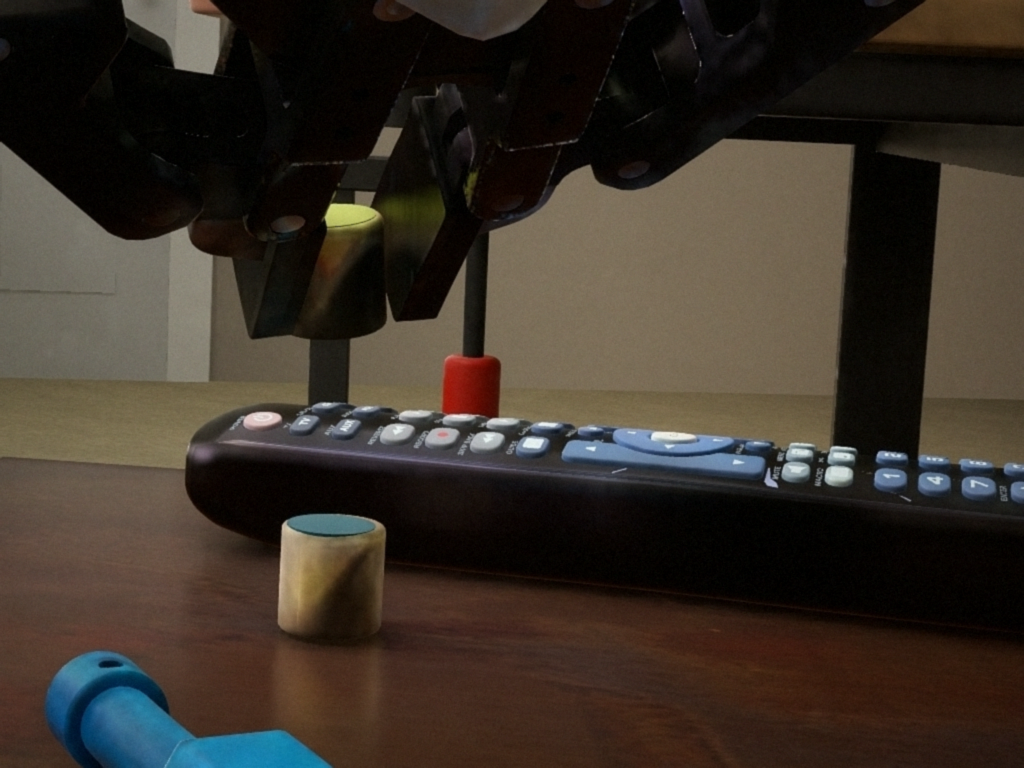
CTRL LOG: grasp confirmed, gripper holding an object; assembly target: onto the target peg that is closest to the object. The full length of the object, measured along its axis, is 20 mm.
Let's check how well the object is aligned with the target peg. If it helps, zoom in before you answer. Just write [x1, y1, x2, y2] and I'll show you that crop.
[140, 140, 680, 680]
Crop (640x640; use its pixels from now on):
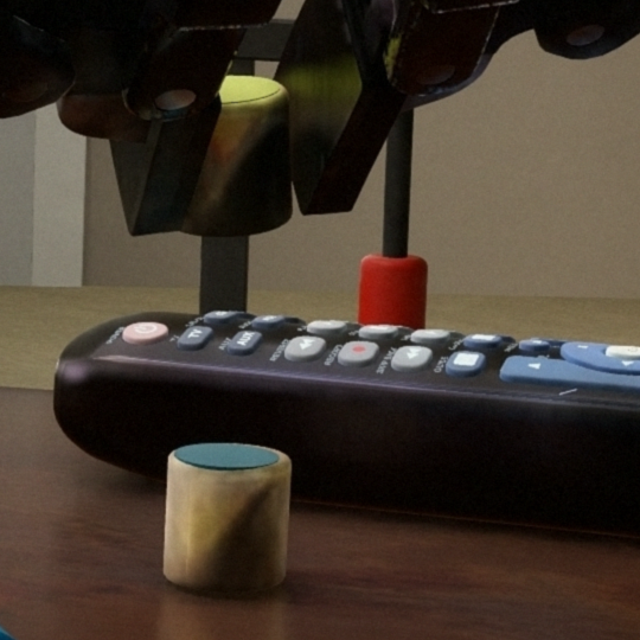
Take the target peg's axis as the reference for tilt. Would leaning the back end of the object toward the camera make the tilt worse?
Yes
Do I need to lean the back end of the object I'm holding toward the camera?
No.
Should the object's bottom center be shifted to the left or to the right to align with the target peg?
Right
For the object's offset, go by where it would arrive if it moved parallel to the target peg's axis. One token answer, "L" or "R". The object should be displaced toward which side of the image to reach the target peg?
R
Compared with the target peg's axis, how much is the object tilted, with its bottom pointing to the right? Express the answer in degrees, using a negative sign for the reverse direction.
5
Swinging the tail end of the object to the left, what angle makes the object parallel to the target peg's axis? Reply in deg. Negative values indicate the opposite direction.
-5
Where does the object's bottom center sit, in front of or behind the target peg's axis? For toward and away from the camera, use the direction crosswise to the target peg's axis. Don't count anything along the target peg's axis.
In front
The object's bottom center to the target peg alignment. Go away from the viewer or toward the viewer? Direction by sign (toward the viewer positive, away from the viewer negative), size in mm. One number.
-2.8
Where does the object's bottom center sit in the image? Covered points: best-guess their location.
x=228, y=219
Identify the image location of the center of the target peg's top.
x=230, y=453
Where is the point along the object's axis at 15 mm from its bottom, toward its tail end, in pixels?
x=224, y=118
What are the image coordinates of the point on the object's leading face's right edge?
x=292, y=218
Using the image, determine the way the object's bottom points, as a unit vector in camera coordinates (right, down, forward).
[0.01, 0.94, 0.33]
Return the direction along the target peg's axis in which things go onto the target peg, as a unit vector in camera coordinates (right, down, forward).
[-0.06, 0.99, 0.13]
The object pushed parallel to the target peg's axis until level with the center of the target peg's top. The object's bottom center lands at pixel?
x=217, y=456
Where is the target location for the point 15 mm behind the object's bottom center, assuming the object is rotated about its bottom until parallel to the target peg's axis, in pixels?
x=233, y=115
